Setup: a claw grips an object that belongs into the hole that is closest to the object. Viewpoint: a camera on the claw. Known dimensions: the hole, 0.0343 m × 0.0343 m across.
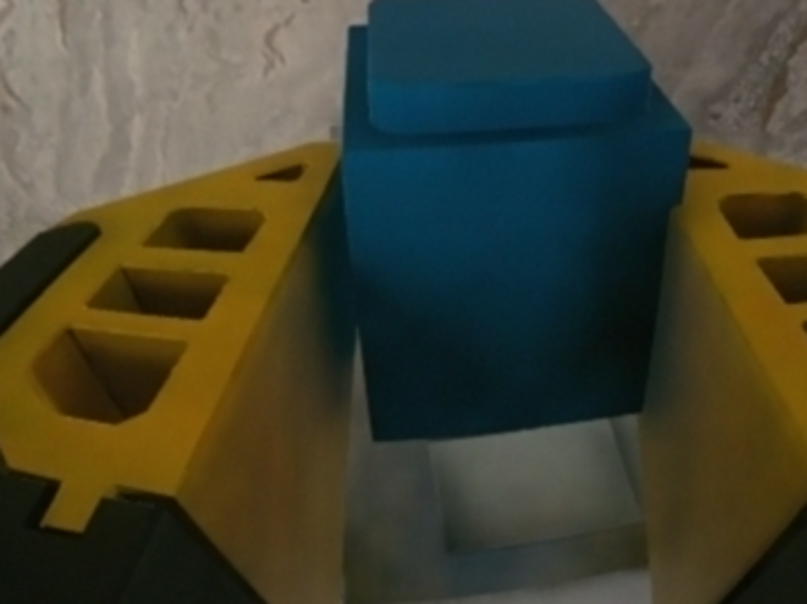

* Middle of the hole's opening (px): (545, 436)
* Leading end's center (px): (492, 341)
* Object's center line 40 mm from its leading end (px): (496, 54)
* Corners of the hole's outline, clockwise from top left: (417, 362), (624, 334), (690, 509), (444, 554)
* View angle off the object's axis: 47°
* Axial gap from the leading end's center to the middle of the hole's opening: 22 mm
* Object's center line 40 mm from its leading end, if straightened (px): (495, 81)
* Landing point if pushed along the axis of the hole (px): (491, 431)
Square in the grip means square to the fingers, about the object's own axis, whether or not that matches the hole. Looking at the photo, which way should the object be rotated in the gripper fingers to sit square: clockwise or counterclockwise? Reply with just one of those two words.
clockwise
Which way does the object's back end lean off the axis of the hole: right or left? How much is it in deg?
0°
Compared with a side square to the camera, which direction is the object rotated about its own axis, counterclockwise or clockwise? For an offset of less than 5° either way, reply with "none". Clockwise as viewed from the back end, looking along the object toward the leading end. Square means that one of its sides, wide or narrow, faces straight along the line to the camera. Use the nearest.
Counterclockwise
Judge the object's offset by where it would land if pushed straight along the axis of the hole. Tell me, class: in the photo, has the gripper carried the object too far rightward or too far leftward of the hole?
It has carried it too far leftward.
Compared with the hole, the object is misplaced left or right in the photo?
Left
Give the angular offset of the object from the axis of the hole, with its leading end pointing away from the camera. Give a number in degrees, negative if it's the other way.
-8
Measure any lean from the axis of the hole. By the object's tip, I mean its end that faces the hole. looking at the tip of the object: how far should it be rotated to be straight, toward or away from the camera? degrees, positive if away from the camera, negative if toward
+8°
